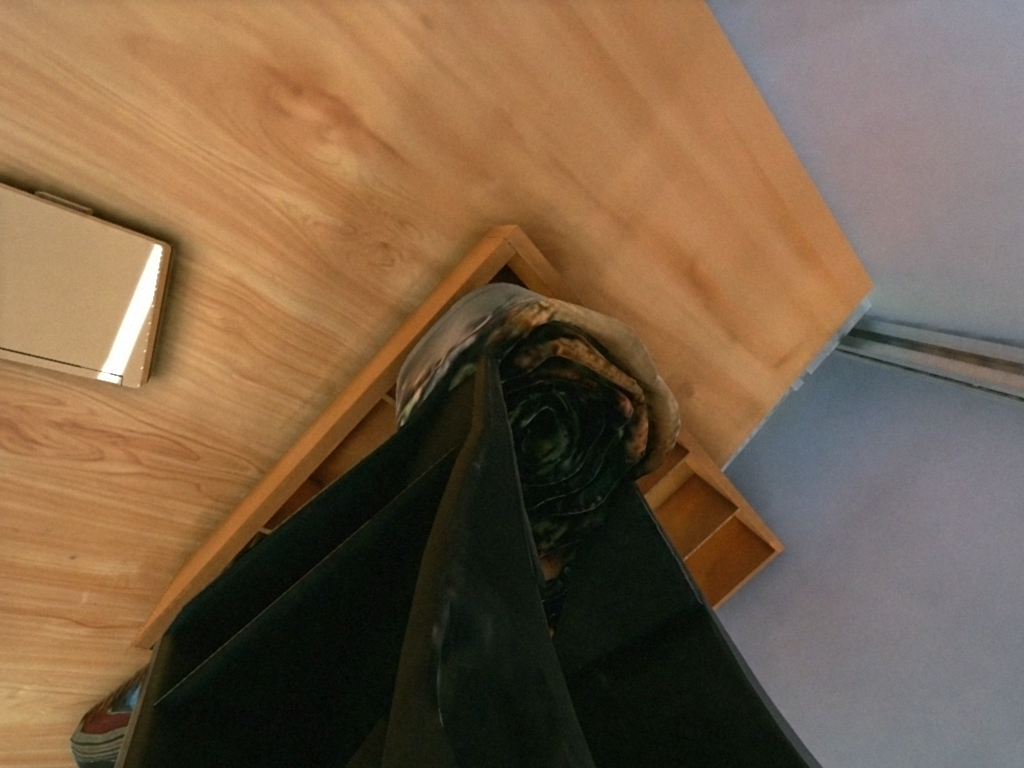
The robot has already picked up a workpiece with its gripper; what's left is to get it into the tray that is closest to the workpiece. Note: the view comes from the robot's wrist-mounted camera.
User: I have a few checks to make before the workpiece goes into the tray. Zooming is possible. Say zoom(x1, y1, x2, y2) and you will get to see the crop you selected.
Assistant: zoom(200, 90, 740, 630)
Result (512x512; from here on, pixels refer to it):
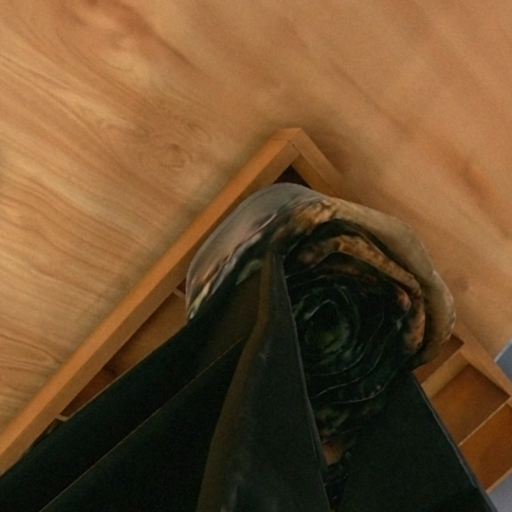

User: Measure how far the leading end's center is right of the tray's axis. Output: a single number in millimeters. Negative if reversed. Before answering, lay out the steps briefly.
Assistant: Leading end at (283, 278), tray at (297, 276)
Gap along the axis ≈ 3.1 mm
Pushed straight in, it lands at (282, 276)
Its miss has a component of 15.4 px left
Scale that way ≈ 1.98 px/mm
Offset = 15.4 / 1.98 = 7.8 mm
Final answer: -7.8

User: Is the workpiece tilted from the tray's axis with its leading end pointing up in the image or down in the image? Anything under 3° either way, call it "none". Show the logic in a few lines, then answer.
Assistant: Leading end at (283, 278)
50 mm back along its center line: (320, 331)
If it were straight, that would be at (319, 333)
The difference has a component of 2.1 px up in the image
At about 2.46 px/mm, that's 2.1 / 2.46 = 0.9 mm
Its rear end leans asin(0.9 / 50) = 1° that way, so its leading end points down in the image
Final answer: none

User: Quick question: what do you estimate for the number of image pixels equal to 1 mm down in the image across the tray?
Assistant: 1.9

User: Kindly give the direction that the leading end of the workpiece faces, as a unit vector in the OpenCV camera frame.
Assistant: [-0.29, -0.36, 0.89]

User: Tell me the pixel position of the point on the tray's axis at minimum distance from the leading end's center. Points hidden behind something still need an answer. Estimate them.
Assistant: (299, 278)

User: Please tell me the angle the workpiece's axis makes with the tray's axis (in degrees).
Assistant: 1°
